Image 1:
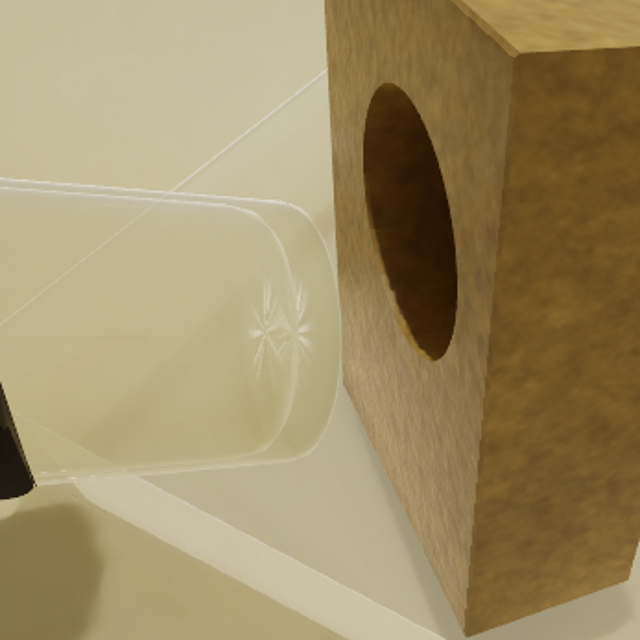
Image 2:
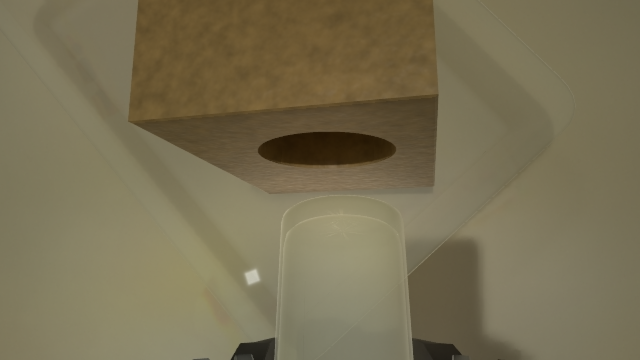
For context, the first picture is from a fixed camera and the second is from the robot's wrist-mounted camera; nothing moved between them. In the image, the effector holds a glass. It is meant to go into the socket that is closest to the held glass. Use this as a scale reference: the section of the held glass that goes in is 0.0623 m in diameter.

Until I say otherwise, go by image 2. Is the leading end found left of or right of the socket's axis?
right
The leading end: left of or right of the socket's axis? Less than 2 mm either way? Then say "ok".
right
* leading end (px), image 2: [341, 216]
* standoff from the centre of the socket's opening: 28 mm
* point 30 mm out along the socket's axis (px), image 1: [280, 245]
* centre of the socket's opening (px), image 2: [326, 152]
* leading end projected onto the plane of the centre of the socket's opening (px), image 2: [341, 163]
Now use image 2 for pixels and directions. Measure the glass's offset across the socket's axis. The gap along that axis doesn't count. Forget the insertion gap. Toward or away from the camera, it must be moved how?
Toward the camera
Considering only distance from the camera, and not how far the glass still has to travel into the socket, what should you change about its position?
Move it closer to the camera
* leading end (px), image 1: [298, 332]
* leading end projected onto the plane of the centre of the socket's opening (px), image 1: [408, 312]
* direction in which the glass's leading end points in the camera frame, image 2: [0.01, -0.90, 0.44]
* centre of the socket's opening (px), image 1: [405, 227]
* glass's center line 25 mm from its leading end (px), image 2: [342, 263]
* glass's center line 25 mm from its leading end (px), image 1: [190, 333]
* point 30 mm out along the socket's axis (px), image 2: [327, 214]
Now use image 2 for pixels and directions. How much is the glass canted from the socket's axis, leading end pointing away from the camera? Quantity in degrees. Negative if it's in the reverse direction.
14
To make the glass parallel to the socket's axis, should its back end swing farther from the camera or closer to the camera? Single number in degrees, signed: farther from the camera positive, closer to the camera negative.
14
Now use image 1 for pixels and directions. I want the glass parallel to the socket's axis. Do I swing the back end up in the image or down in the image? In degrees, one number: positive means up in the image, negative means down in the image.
-10
